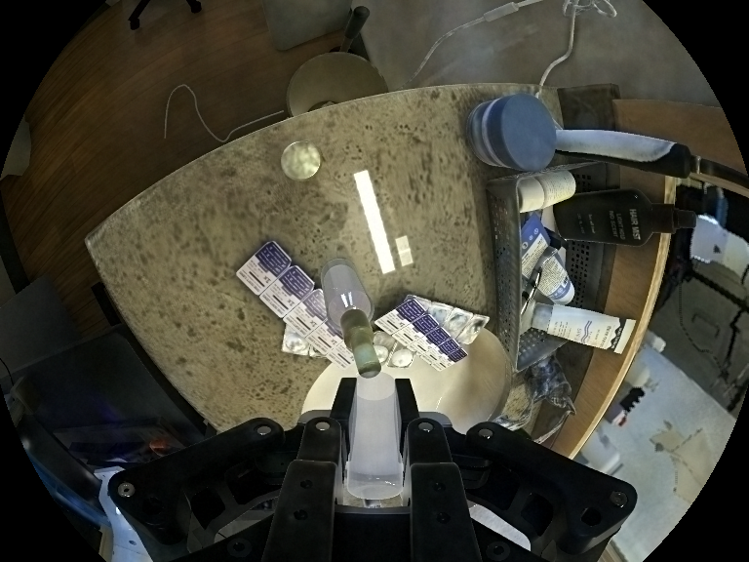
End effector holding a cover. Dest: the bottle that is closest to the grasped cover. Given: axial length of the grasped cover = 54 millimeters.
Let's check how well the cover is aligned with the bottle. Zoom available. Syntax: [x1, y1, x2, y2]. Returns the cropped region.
[310, 330, 460, 480]
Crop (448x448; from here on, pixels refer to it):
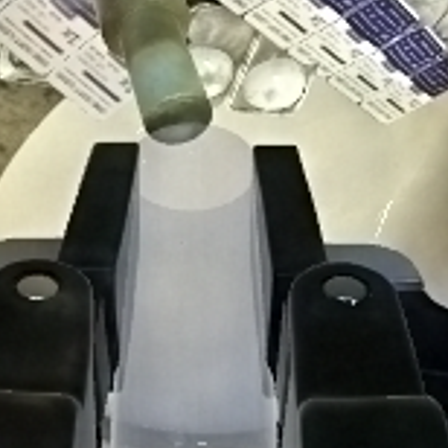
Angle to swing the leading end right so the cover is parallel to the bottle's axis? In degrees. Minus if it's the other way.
-13
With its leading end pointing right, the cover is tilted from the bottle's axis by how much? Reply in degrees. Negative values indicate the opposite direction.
13
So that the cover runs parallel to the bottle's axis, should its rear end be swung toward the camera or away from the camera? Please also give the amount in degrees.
3 degrees away
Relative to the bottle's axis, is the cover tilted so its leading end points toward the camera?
no
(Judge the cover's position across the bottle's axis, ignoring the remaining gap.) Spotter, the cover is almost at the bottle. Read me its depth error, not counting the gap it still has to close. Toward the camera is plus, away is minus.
-1.7 mm
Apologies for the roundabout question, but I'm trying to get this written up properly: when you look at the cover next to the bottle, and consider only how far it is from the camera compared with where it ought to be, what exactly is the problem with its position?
It's too far from the camera
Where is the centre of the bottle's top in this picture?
(180, 122)
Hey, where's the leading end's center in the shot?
(191, 169)
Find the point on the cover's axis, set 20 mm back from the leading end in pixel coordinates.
(192, 266)
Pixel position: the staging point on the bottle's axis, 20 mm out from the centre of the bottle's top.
(209, 208)
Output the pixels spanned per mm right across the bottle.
5.9
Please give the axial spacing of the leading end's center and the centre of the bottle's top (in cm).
0.95
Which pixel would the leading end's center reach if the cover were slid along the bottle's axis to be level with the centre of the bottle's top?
(178, 130)
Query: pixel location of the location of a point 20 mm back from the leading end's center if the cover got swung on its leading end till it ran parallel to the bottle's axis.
(224, 263)
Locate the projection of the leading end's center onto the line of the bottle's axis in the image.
(193, 161)
